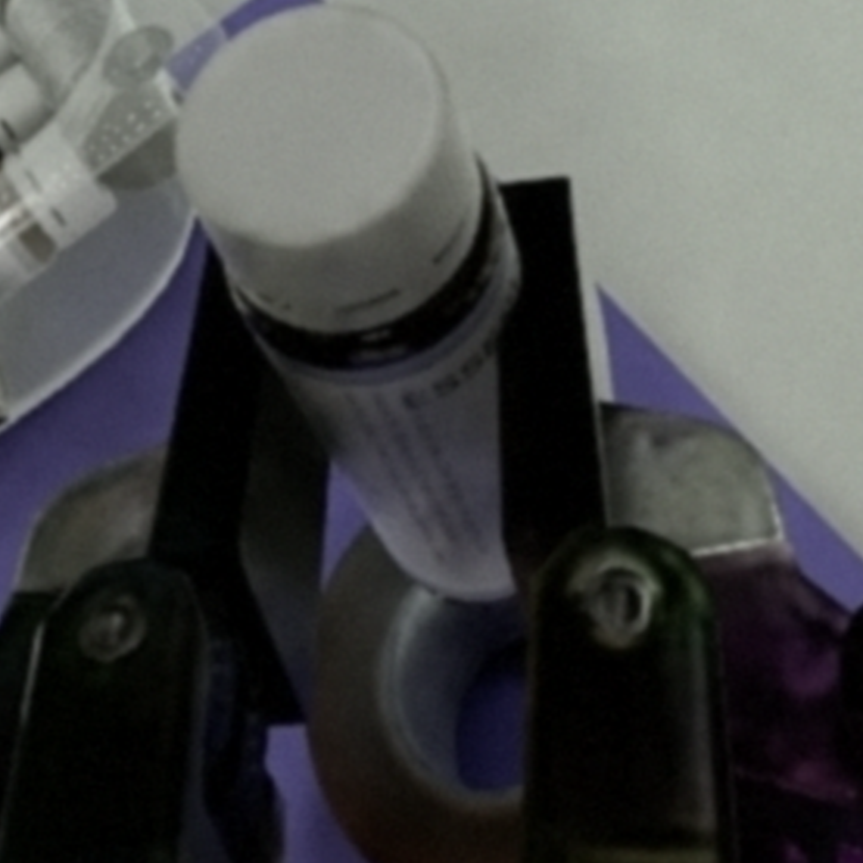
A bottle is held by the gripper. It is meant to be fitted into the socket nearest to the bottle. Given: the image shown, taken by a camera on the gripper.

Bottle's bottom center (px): (483, 496)
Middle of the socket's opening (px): (493, 665)
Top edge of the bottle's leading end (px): (470, 393)
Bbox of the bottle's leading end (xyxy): [380, 393, 589, 611]
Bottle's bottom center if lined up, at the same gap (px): (393, 535)
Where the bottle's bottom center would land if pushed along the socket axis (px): (573, 632)
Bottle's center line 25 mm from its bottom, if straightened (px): (404, 378)
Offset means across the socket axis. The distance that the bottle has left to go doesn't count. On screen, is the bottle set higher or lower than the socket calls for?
higher
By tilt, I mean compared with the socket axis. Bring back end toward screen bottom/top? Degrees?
Toward screen top, 7°
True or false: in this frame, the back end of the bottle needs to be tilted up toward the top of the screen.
True
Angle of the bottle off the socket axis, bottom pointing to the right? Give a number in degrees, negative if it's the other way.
-8
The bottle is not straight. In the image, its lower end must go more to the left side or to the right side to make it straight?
right
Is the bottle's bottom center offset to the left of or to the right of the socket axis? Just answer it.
Right
